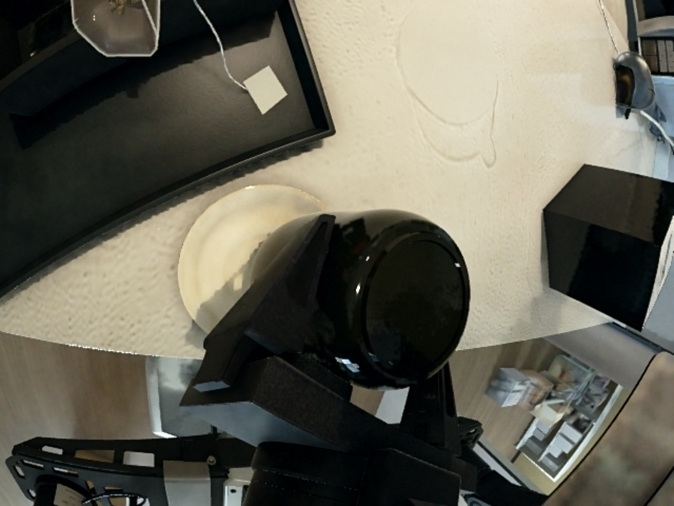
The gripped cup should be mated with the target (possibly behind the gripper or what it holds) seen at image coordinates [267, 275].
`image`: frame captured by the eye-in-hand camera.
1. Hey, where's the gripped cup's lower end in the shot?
(317, 286)
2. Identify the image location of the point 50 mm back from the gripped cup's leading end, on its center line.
(362, 295)
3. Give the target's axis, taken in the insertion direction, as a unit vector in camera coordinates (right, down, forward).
[-0.39, -0.30, 0.87]
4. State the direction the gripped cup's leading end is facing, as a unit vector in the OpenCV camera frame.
[-0.50, 0.00, 0.87]
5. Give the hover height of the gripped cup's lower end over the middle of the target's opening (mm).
17.9 mm
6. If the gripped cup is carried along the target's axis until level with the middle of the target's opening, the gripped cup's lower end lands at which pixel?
(308, 276)
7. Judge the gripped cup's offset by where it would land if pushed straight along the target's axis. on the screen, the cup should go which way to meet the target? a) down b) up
b
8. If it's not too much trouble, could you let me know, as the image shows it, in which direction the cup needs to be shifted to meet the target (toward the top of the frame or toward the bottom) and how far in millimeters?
Toward the top of the frame, 4.8 mm
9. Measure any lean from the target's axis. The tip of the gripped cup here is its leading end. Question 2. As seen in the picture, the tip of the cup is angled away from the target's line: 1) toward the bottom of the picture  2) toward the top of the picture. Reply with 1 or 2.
1
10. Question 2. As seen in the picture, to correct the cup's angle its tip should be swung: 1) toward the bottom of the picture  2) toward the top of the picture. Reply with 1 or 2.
2
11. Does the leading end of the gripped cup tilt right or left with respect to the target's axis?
left
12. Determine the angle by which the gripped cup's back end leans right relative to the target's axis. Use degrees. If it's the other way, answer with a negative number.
7.7
